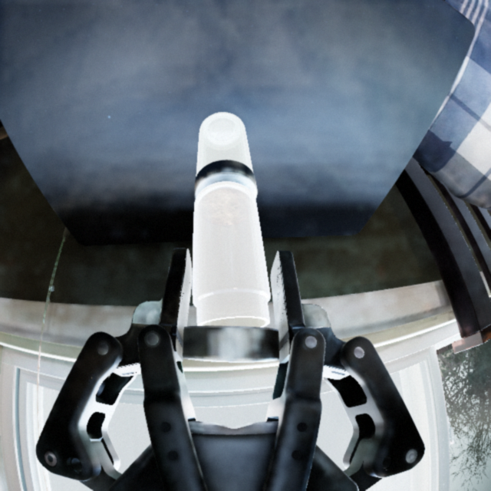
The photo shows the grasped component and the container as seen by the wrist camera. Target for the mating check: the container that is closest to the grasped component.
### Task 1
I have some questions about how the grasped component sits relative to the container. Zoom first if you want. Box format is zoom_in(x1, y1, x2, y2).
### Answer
zoom_in(150, 230, 350, 430)
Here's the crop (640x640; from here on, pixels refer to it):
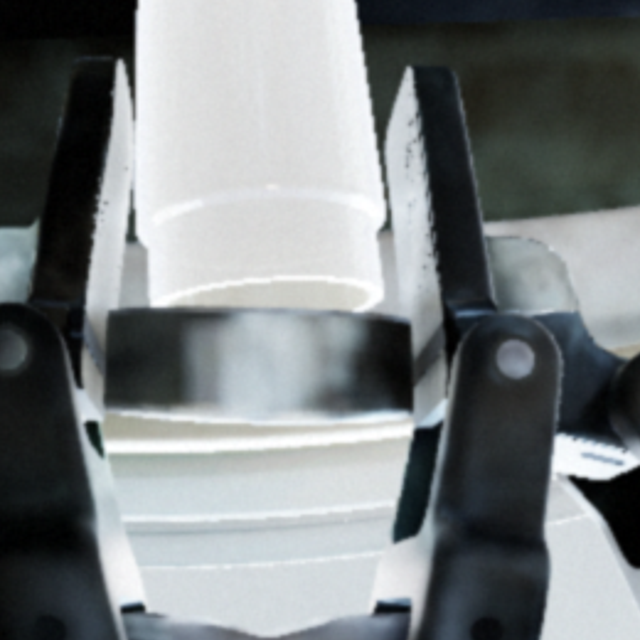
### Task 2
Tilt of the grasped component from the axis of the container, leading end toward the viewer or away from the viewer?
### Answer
Toward
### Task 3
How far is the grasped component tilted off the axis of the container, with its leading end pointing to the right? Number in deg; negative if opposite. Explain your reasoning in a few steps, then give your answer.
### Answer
Leading end at (257, 323)
10 mm back along its center line: (256, 393)
If it were straight, that would be at (262, 392)
The difference has a component of 6.5 px to the left
At about 7.23 px/mm, that's 6.5 / 7.23 = 0.9 mm
Its back end leans asin(0.9 / 10) = 5° that way, so its leading end points to the right
Answer: 5
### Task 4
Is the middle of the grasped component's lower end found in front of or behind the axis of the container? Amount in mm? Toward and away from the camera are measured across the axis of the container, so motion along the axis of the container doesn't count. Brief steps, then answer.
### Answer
Leading end at (257, 323), container at (267, 308)
Gap along the axis ≈ 6.1 mm
Pushed straight on, it lands at (254, 282)
Its miss has a component of 26.3 px toward the viewer
Scale that way ≈ 1.57 px/mm
Offset = 26.3 / 1.57 = 16.8 mm
Answer: 16.8 mm in front
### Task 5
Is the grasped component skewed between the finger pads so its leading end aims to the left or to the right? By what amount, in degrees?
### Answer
0°
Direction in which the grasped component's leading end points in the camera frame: [0.01, -0.90, 0.43]
